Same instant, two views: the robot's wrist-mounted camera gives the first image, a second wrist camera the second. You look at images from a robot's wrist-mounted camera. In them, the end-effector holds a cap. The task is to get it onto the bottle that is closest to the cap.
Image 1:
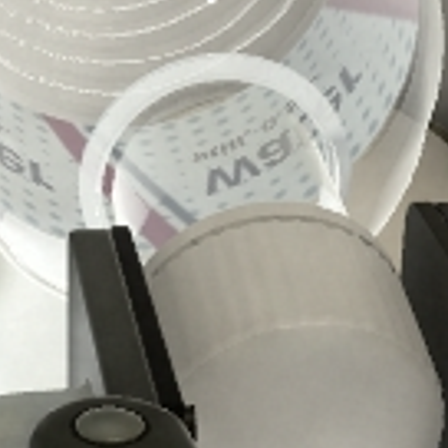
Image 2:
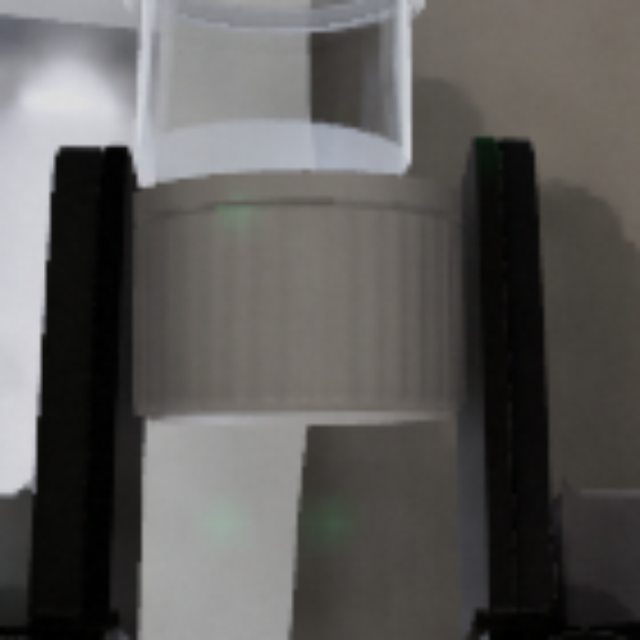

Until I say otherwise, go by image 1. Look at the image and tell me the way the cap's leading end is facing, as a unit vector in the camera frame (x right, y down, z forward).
[-0.07, -0.58, 0.81]
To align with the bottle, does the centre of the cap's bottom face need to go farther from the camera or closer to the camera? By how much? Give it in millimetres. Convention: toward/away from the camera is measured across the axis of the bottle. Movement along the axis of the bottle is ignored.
5.5 mm closer
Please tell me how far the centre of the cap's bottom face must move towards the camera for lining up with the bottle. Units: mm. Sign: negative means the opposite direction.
+5.5
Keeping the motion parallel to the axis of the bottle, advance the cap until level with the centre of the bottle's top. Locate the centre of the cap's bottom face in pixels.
(257, 310)
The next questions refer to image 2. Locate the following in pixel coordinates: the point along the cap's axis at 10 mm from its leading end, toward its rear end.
(296, 321)
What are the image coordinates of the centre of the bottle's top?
(271, 163)
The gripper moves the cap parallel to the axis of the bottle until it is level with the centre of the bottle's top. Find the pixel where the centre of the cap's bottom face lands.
(295, 181)
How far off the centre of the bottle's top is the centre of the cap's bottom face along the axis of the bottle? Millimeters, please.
1.8 mm
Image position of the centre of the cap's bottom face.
(295, 201)
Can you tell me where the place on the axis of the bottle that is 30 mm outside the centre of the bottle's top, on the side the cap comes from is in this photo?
(267, 538)
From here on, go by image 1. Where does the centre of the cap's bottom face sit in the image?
(260, 319)
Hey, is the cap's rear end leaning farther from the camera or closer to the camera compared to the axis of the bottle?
Farther
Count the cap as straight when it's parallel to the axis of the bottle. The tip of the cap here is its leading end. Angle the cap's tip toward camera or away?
away
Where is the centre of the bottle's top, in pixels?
(241, 265)
